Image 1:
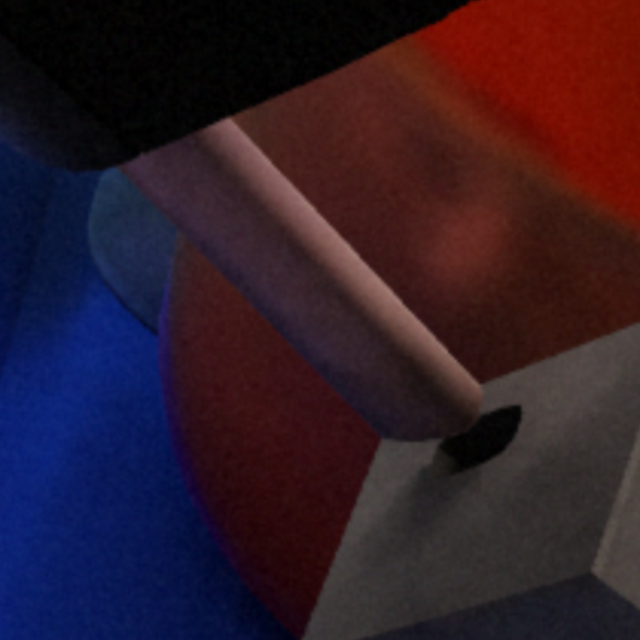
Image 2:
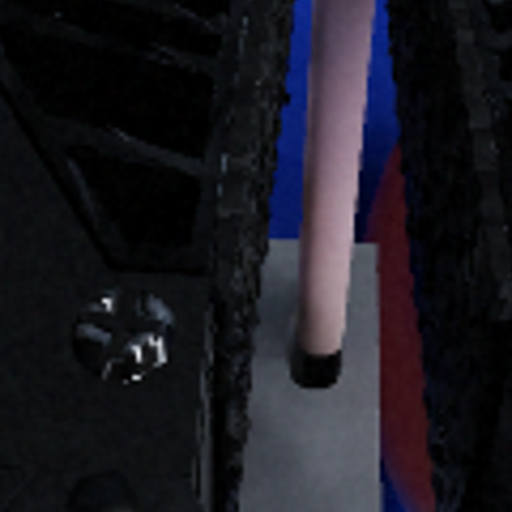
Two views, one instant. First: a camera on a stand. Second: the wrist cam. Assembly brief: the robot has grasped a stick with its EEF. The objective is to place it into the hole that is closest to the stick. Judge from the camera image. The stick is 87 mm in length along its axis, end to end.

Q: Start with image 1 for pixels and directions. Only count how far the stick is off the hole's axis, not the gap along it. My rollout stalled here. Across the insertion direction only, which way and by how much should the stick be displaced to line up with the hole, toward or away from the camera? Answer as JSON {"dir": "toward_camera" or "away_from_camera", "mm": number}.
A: {"dir": "toward_camera", "mm": 1.6}
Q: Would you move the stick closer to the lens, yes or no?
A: Yes
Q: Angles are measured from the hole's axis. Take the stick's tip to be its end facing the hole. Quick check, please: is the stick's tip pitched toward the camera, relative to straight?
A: No
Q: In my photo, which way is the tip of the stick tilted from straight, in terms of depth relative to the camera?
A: Away from the camera
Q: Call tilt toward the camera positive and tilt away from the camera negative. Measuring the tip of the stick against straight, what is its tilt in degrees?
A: -9°
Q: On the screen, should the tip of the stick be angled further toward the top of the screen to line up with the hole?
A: Yes
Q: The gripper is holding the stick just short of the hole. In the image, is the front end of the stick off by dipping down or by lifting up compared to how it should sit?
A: down
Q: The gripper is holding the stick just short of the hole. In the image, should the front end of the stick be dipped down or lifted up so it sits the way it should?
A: up
